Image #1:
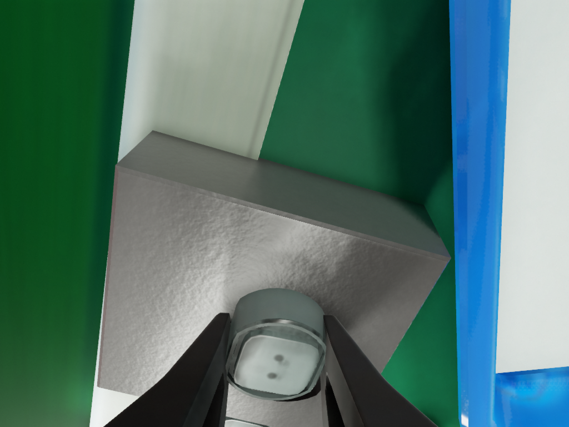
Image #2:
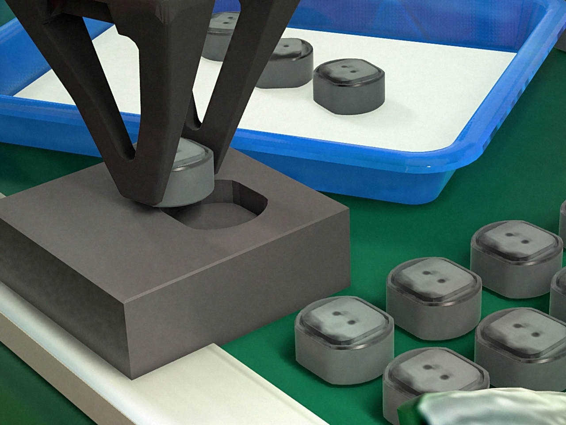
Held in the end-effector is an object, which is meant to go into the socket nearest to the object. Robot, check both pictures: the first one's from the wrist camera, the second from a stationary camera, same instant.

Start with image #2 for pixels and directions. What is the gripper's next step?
Tilt the object's rear end 3° toward the camera, pivoting on its leading end. Move the object 13 mm right and 10 mm toward the camera. Then guide it straight in.
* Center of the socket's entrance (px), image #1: (280, 365)
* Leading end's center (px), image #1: (275, 326)
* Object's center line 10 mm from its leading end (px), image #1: (275, 354)
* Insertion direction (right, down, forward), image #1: [0.05, -0.49, 0.87]
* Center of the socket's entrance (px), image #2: (213, 203)
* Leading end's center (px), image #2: (169, 190)
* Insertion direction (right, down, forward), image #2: [0.04, 0.88, 0.47]
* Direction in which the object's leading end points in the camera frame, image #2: [0.01, 0.91, 0.41]
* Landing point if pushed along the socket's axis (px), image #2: (169, 192)
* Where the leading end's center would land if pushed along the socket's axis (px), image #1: (275, 324)
